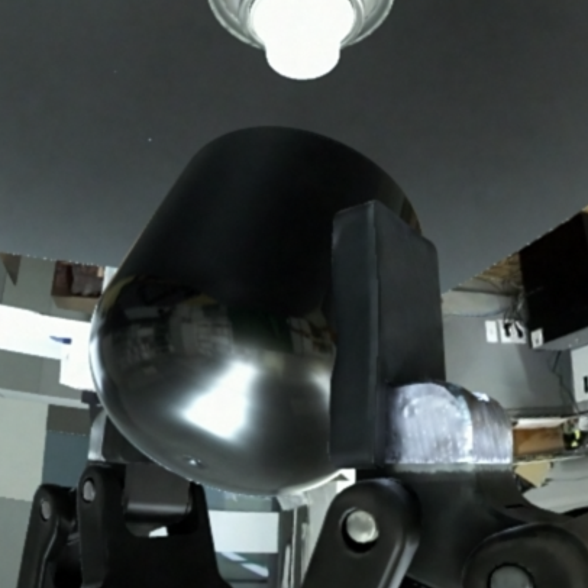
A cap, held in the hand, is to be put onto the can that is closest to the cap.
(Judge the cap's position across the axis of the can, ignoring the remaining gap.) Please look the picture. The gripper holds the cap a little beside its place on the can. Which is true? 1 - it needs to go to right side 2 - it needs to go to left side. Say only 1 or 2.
1
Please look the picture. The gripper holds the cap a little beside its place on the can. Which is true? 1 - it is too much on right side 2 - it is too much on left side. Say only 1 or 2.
2
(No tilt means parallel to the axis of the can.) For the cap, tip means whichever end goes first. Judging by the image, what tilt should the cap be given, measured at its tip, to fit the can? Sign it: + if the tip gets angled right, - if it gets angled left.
-16°
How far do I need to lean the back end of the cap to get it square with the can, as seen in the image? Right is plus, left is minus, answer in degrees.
16°
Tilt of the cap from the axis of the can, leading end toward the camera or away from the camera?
away
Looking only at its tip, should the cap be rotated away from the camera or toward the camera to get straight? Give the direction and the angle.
Toward the camera, 22°
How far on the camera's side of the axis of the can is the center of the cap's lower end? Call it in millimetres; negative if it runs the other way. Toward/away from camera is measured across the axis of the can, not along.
-3
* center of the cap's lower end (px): (295, 235)
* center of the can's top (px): (302, 58)
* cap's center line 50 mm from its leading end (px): (199, 449)
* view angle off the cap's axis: 47 deg
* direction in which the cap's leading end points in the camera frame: [0.35, -0.66, 0.66]
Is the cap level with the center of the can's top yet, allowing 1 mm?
no
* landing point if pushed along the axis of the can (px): (295, 66)
